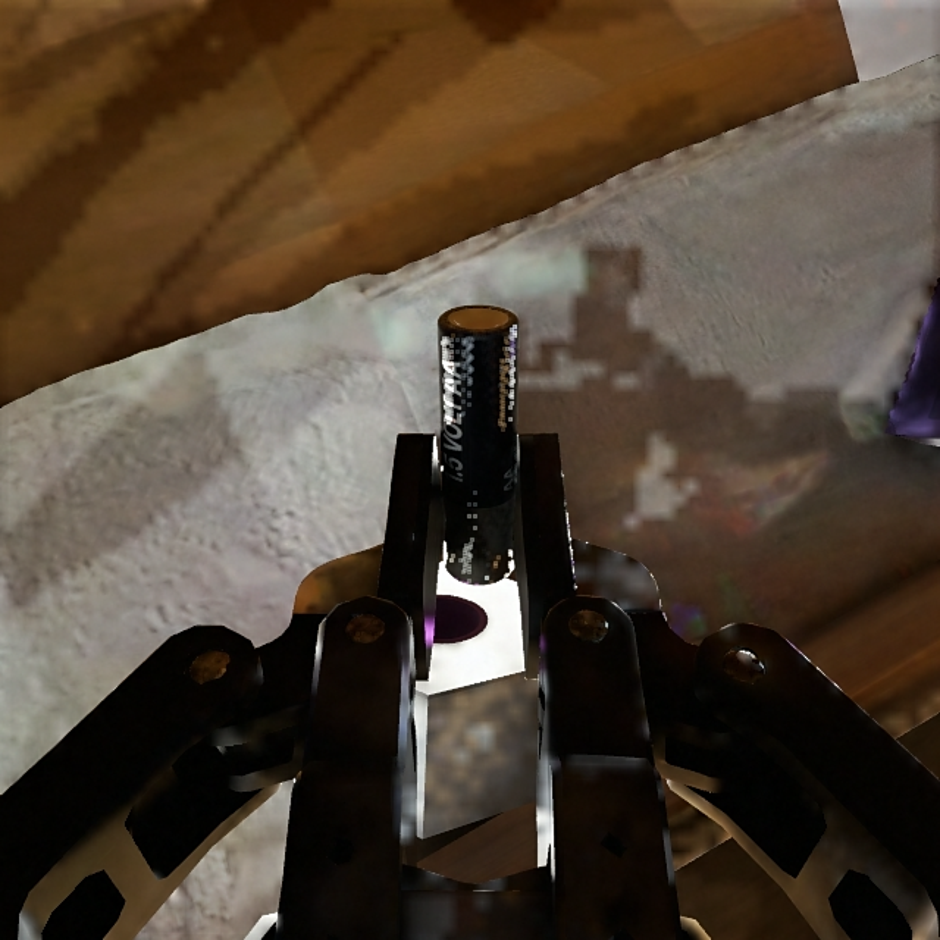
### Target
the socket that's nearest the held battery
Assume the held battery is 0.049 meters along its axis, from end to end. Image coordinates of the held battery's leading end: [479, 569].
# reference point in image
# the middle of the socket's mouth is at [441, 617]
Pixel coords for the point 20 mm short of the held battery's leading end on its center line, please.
[482, 477]
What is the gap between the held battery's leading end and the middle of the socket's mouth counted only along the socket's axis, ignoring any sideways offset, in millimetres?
12
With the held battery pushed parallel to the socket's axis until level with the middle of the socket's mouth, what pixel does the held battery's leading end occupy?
[476, 624]
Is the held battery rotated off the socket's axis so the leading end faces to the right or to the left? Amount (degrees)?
1° right
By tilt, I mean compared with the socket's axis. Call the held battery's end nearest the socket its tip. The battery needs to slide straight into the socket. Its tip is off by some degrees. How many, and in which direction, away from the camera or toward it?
11 degrees, away from the camera.
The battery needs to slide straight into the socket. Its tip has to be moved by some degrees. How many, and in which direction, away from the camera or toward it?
11 degrees, toward the camera.
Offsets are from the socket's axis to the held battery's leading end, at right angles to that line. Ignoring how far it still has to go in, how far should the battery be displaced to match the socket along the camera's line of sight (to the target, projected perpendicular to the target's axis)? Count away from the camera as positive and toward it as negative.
+2 mm
